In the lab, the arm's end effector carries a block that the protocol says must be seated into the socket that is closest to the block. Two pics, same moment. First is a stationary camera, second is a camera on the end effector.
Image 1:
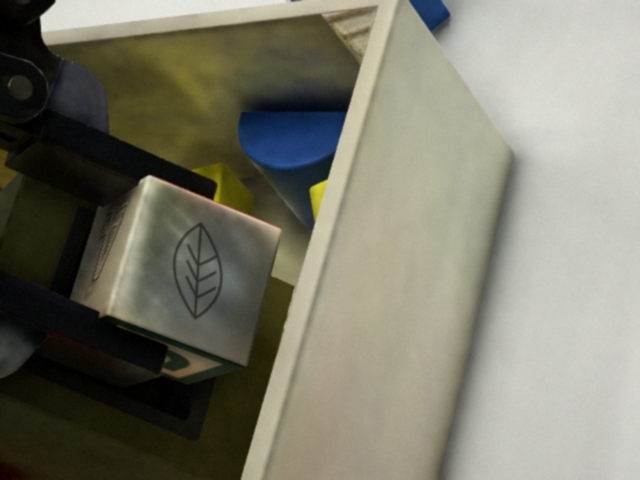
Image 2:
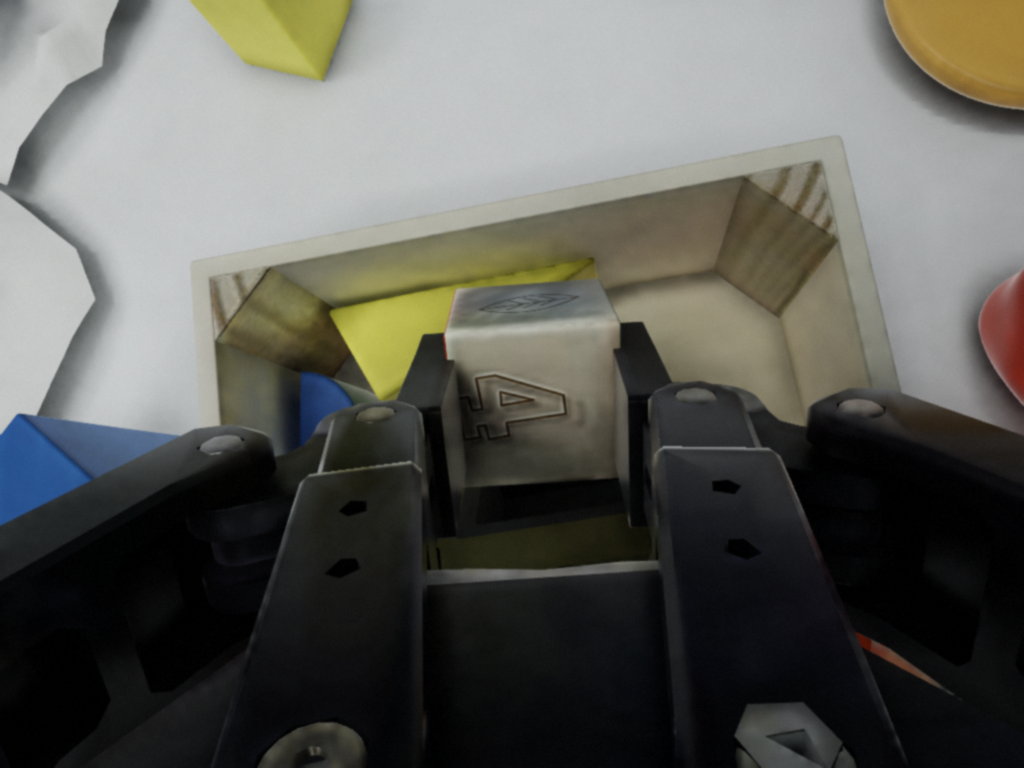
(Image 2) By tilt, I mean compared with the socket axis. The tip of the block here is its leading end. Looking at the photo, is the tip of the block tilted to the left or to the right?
To the left.
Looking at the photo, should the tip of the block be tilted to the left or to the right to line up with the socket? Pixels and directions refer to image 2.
To the right.
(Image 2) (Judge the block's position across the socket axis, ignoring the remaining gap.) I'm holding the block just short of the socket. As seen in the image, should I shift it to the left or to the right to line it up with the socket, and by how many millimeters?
To the right, 3.3 mm
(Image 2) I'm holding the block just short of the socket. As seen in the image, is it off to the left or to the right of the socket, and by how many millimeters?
To the left, 3.3 mm
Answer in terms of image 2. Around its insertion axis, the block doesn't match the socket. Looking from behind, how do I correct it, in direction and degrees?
Clockwise by 3.8°
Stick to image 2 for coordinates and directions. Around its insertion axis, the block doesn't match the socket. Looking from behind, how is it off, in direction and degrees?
Counter-clockwise by 3.8°
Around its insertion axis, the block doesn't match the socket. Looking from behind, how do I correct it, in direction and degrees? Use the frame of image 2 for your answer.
Clockwise by 3.8°
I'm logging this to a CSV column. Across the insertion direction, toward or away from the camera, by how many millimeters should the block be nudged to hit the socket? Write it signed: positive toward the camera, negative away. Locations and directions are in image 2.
-2.3
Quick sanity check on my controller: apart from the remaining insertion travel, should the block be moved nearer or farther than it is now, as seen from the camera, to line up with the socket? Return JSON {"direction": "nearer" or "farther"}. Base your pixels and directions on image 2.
{"direction": "farther"}
